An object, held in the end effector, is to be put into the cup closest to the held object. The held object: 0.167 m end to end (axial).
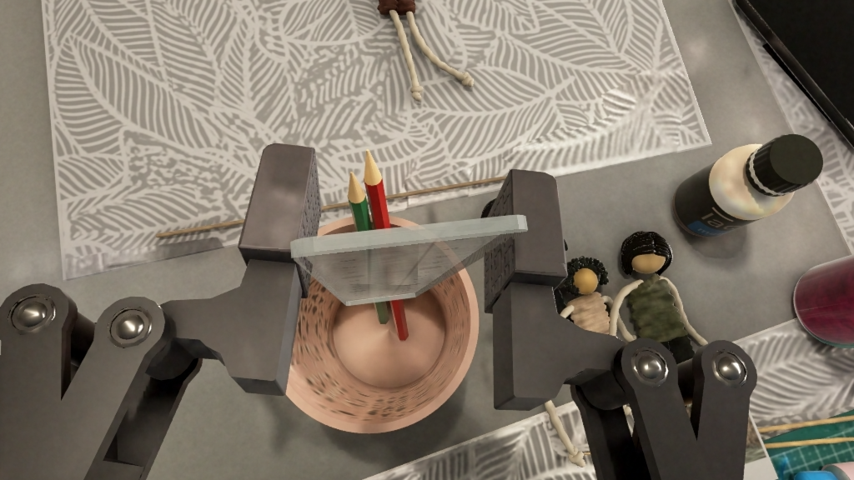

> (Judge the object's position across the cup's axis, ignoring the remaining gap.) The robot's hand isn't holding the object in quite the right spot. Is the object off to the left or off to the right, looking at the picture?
It's off to the right.
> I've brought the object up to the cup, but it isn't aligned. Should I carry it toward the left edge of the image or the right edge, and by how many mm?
The left edge, 4.5 mm
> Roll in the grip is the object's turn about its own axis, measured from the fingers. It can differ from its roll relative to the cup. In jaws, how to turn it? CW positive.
+12°
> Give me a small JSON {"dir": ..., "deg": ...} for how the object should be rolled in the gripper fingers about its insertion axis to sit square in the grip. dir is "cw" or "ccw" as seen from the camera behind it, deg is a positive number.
{"dir": "cw", "deg": 12}
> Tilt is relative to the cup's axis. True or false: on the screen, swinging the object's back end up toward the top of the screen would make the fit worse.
False
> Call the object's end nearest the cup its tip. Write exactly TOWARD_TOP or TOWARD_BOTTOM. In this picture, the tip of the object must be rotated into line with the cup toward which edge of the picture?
TOWARD_BOTTOM
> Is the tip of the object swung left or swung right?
It's swung left.
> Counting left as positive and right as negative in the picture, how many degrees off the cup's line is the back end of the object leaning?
-6°
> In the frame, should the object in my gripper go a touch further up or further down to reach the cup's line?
down
